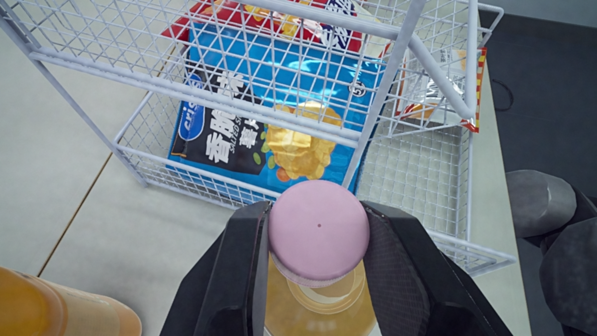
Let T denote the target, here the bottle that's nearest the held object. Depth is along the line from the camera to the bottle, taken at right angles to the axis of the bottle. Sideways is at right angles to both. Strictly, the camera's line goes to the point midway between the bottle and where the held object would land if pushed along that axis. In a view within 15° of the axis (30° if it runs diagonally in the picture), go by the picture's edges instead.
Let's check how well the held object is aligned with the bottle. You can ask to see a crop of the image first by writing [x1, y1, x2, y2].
[210, 166, 380, 336]
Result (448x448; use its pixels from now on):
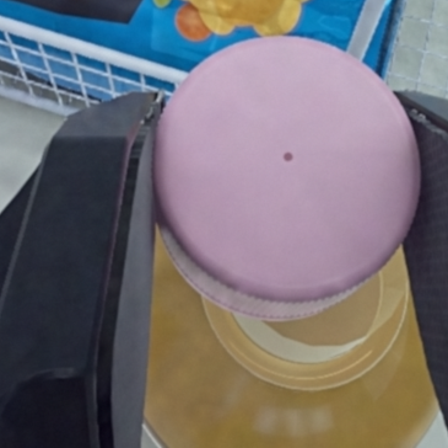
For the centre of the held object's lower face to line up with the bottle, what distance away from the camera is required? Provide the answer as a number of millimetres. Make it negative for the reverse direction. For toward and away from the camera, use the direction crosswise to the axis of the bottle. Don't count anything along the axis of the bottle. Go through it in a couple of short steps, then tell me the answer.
Lower end at (272, 195), bottle at (319, 248)
Gap along the axis ≈ 9.0 mm
Pushed straight on, it lands at (266, 215)
Its miss has a component of 7.1 px away from the camera
Scale that way ≈ 7.39 px/mm
Offset = 7.1 / 7.39 = 1.0 mm
Answer: -1.0
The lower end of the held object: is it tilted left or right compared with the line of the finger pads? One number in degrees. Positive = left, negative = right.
1
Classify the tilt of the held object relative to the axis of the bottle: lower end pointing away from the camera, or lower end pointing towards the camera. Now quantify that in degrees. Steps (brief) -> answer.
If it were straight, the held object would be seen about 17° from end-on
It's seen about 14° from end-on
Its tail end leans 17 - 14 = 3° towards the camera, so its lower end points away from the camera
Answer: Away, 3 degrees
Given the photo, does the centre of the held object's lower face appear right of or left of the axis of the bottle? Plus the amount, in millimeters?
Left, 8.2 mm
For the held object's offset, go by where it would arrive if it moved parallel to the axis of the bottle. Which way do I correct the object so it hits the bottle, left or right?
right
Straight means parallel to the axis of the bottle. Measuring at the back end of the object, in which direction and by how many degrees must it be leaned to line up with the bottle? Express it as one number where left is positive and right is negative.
+2°
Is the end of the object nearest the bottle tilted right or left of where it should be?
left
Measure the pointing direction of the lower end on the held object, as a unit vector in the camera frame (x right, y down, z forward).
[-0.05, 0.44, 0.90]
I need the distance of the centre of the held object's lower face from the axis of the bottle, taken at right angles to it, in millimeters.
8.2 mm
